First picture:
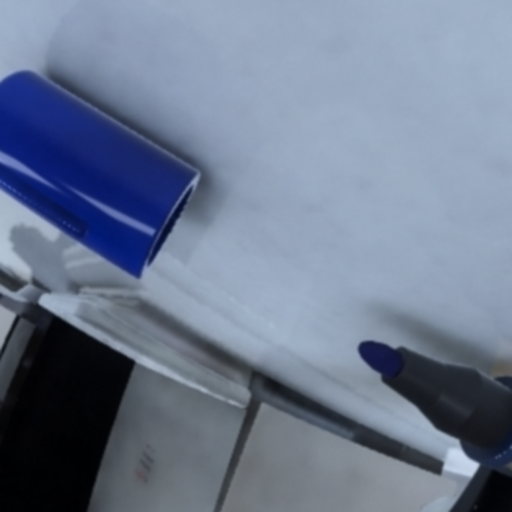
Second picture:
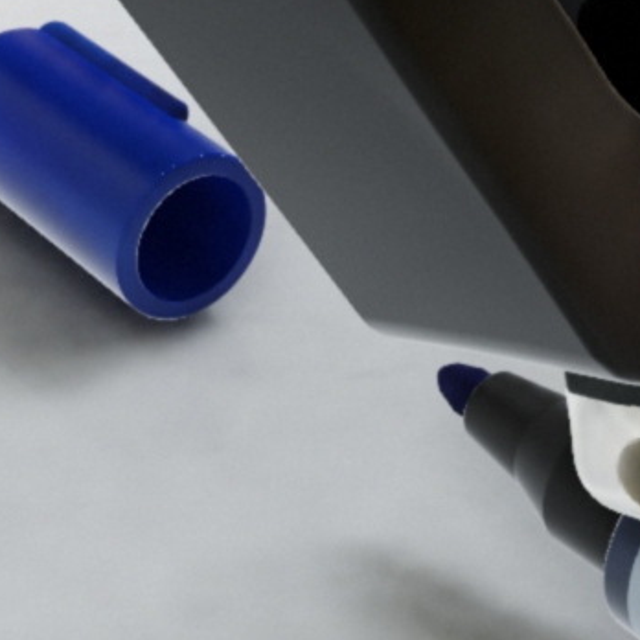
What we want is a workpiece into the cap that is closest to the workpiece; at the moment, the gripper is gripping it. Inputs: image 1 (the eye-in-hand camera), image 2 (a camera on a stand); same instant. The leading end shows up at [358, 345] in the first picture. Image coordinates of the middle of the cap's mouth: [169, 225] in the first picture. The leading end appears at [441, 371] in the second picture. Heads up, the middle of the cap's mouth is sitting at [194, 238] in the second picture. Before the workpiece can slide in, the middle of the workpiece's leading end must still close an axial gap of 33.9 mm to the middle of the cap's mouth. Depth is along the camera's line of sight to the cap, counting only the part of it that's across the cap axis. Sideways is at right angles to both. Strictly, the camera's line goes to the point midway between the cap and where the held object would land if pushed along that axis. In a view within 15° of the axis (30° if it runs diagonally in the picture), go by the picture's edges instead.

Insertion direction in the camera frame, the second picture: [-0.62, -0.44, 0.64]
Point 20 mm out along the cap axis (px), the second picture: [321, 332]

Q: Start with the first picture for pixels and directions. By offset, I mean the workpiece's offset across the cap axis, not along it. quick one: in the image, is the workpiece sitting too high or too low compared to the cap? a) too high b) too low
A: b

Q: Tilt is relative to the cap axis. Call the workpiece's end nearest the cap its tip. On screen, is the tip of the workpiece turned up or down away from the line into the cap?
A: up

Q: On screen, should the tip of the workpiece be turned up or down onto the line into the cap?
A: down
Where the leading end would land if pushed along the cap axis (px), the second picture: [217, 210]
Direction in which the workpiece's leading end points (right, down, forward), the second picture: [-0.62, -0.41, 0.66]
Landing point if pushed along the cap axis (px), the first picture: [162, 235]
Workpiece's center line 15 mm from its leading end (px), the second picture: [553, 447]

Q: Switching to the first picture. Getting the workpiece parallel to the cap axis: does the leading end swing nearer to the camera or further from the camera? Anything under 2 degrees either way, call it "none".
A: none
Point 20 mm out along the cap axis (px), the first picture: [283, 291]

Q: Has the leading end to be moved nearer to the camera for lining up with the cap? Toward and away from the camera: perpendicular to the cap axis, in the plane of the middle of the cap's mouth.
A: No

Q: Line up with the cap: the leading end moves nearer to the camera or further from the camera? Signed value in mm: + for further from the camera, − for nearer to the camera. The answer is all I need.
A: 3
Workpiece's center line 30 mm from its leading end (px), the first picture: [487, 415]
